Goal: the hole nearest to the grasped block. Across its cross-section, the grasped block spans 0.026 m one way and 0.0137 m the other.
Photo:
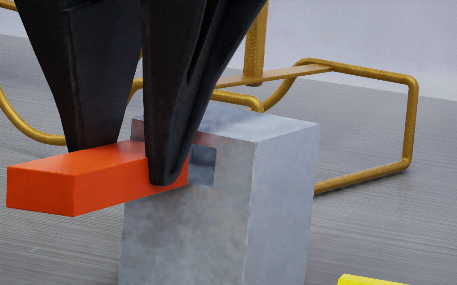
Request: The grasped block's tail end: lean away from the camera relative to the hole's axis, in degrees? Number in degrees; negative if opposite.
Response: -1
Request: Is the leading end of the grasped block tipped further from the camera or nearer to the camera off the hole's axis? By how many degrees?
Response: Further, 1°
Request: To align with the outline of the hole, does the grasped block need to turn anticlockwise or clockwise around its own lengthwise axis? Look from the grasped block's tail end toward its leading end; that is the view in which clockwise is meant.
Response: Clockwise
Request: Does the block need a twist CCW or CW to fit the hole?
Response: It needs a 4° twist CW.
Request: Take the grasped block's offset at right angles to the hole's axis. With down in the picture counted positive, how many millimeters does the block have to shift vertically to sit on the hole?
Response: 2 mm
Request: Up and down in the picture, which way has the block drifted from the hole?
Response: Up
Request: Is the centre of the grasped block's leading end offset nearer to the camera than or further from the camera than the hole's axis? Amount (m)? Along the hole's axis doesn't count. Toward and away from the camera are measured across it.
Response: Further, 0.009 m
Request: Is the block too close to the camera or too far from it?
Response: Too far
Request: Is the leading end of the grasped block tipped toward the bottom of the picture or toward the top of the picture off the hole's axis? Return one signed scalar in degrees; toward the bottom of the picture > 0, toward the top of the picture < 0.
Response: 1
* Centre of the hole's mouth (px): (181, 162)
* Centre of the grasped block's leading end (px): (157, 162)
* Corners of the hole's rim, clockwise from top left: (150, 135), (216, 148), (212, 189), (146, 175)
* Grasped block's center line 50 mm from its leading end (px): (83, 180)
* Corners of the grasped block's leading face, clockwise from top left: (126, 139), (189, 147), (188, 185), (125, 176)
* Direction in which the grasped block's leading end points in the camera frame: [0.45, -0.11, 0.88]
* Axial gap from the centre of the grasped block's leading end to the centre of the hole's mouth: 0.001 m
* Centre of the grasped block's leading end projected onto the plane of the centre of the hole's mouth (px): (158, 161)
